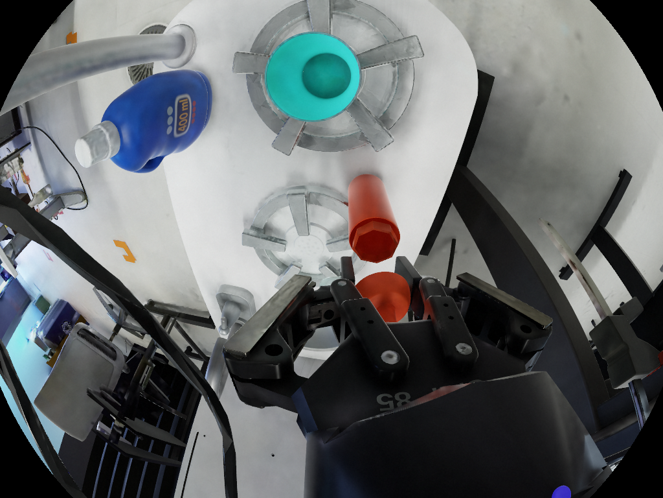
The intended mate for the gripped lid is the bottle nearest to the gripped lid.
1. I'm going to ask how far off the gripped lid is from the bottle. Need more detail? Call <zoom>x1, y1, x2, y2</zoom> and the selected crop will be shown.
<zoom>290, 210, 430, 350</zoom>
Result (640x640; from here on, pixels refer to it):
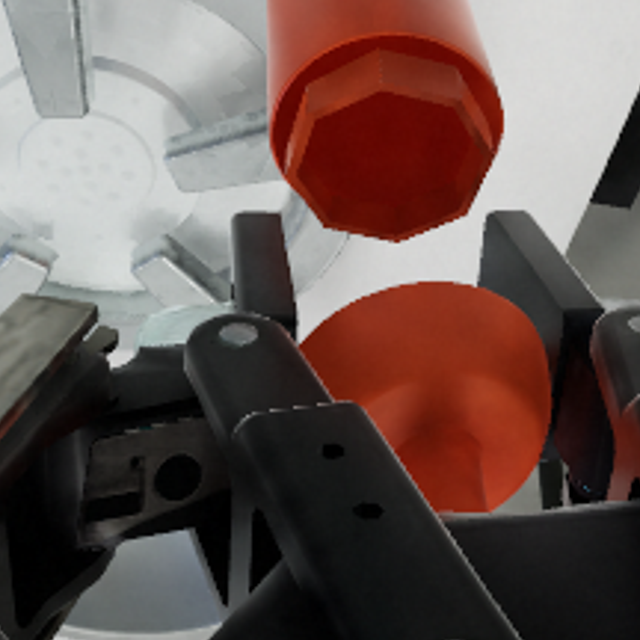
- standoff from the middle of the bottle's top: 30 mm
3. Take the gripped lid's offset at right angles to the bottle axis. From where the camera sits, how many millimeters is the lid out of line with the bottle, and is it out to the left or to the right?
1 mm, to the right
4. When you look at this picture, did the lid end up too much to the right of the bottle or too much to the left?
right
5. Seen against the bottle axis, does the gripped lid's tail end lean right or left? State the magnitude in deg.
right, 8.0°
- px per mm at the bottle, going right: 7.1
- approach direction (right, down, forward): [0.09, -0.65, 0.76]
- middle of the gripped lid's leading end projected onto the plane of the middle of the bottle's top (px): [403, 231]
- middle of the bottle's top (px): [389, 167]
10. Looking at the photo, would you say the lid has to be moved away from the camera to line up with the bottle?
No
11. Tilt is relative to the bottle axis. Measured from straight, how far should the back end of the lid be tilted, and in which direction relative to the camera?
9.3°, away from the camera
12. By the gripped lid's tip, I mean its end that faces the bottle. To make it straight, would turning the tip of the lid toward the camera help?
Yes
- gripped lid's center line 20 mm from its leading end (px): [443, 503]
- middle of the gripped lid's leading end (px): [413, 391]
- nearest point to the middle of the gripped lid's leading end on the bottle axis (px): [398, 327]
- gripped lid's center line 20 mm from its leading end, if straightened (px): [419, 522]
